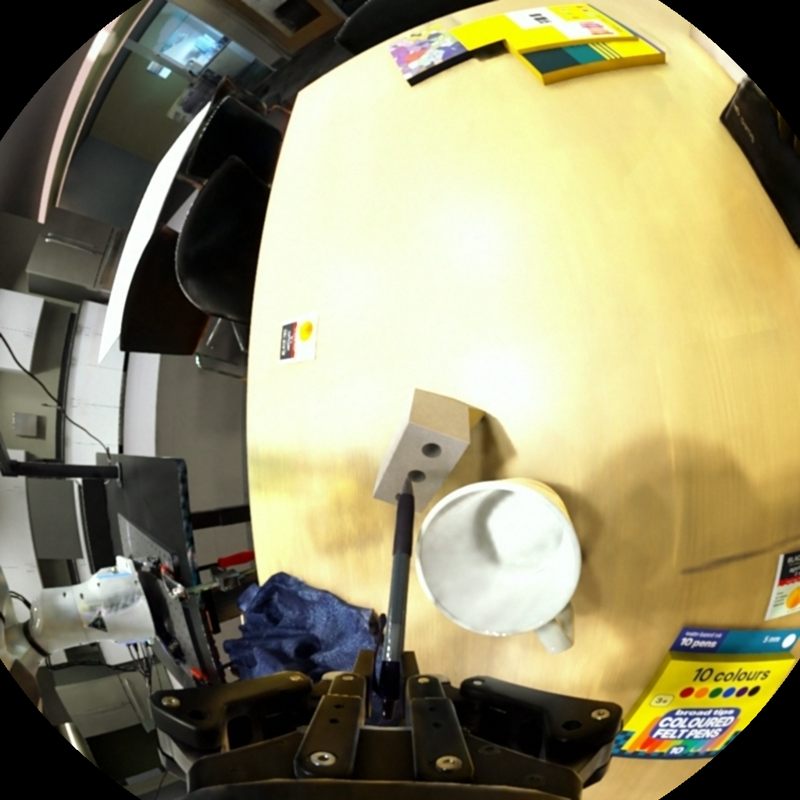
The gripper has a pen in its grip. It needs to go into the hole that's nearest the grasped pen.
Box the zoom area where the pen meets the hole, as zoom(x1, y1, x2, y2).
zoom(350, 460, 450, 560)
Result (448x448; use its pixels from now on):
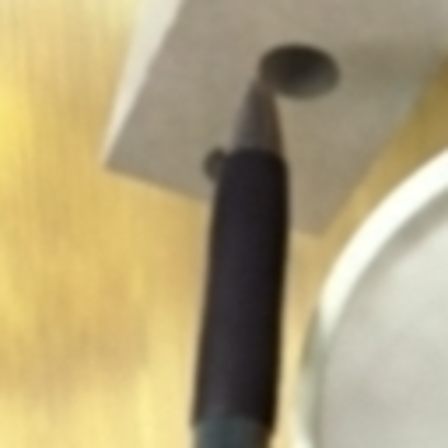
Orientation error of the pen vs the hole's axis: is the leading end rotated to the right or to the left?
Left
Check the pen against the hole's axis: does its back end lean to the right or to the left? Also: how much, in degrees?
Right, 3.6°
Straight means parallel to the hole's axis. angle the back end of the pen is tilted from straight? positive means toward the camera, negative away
-6.4°
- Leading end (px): x=260, y=84
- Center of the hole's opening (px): x=298, y=72
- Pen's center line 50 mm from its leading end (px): x=233, y=408
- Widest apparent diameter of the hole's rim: 84 px
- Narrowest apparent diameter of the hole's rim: 56 px
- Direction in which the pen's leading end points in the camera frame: [0.08, -0.65, 0.75]
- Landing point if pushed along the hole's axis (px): x=263, y=67
